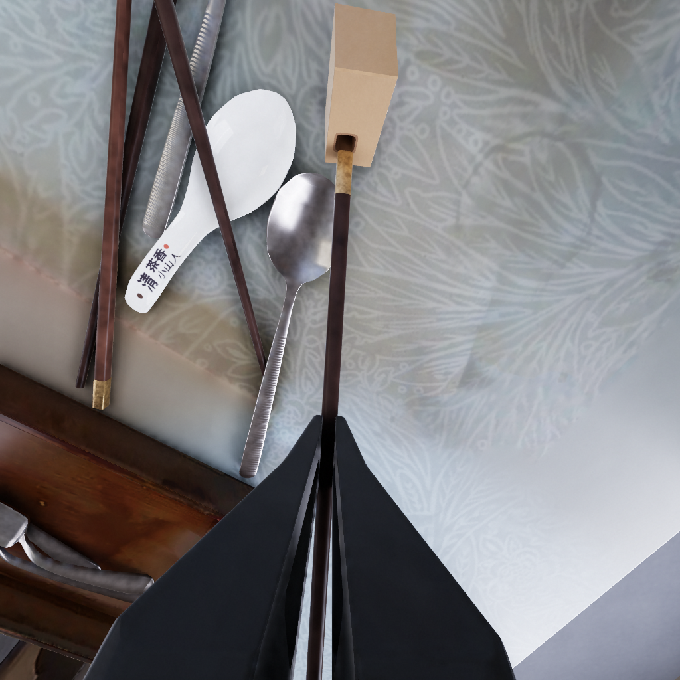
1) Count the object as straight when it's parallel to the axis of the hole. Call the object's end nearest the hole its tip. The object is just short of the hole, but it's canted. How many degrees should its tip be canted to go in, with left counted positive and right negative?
+3°
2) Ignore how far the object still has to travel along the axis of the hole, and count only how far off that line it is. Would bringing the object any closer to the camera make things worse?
No
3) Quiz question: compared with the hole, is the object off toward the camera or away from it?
Away from it
